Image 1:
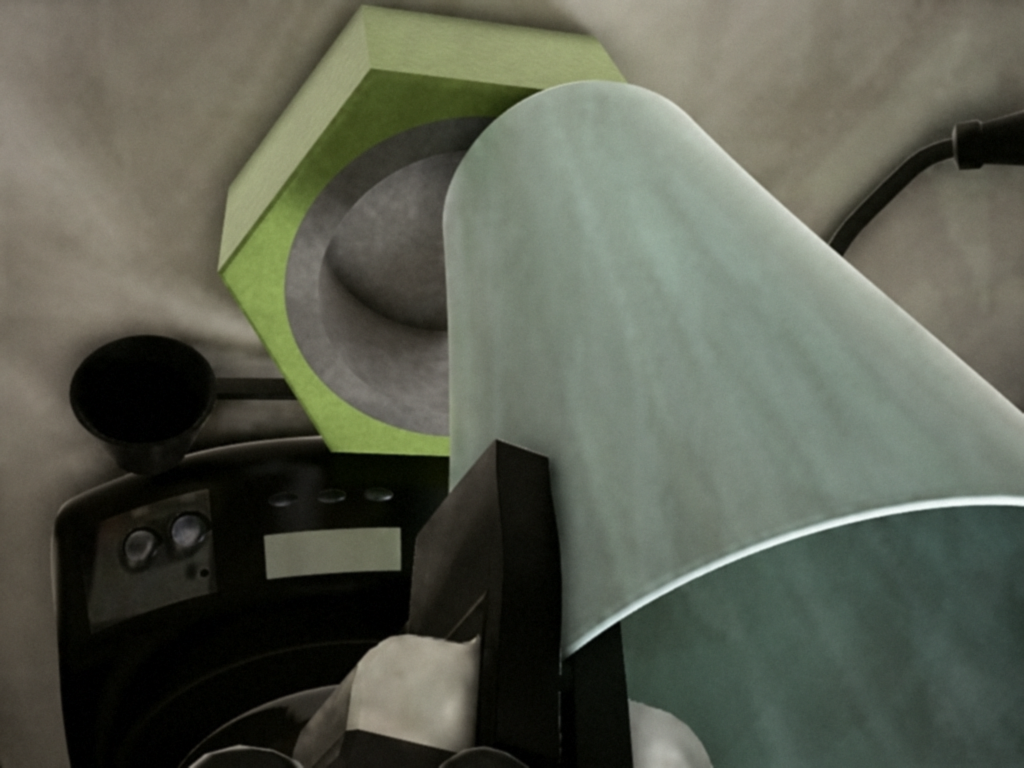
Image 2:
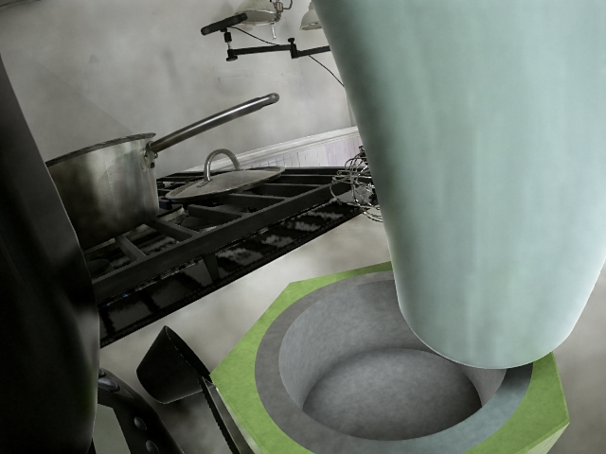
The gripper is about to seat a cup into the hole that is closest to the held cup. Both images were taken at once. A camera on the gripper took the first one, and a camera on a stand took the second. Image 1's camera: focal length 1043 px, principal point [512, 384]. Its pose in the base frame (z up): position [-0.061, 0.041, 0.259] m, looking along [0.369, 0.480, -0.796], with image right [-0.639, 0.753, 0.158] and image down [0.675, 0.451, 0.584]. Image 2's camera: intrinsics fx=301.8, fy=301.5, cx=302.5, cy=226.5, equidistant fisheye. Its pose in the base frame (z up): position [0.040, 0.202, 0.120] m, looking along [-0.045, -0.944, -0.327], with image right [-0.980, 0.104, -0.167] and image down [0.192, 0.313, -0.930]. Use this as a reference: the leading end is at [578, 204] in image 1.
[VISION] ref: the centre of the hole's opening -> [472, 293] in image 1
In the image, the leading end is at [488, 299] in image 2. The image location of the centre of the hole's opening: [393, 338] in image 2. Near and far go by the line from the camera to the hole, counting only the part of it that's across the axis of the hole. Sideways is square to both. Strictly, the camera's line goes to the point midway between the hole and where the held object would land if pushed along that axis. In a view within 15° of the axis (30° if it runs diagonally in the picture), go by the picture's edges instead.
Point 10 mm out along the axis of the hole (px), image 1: [478, 316]
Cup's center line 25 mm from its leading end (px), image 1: [607, 271]
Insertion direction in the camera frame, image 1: [-0.16, -0.58, 0.80]
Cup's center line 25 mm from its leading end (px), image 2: [497, 226]
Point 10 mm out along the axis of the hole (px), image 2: [393, 312]
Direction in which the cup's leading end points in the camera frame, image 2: [0.20, 0.90, 0.39]
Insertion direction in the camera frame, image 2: [0.17, 0.93, 0.33]
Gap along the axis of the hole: 5.3 mm
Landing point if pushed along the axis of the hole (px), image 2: [486, 313]
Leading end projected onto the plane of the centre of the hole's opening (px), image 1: [572, 193]
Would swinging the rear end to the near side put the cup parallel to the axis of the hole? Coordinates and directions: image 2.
No
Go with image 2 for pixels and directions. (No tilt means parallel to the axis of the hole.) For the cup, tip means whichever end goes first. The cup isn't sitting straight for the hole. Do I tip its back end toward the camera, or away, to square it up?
Away
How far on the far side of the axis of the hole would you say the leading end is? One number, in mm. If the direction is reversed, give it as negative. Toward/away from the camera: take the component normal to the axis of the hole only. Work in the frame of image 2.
+14.9
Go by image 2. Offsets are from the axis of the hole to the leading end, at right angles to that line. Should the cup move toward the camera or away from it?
toward
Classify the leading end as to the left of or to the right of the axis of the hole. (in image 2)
Right
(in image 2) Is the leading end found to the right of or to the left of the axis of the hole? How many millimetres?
28.1 mm right
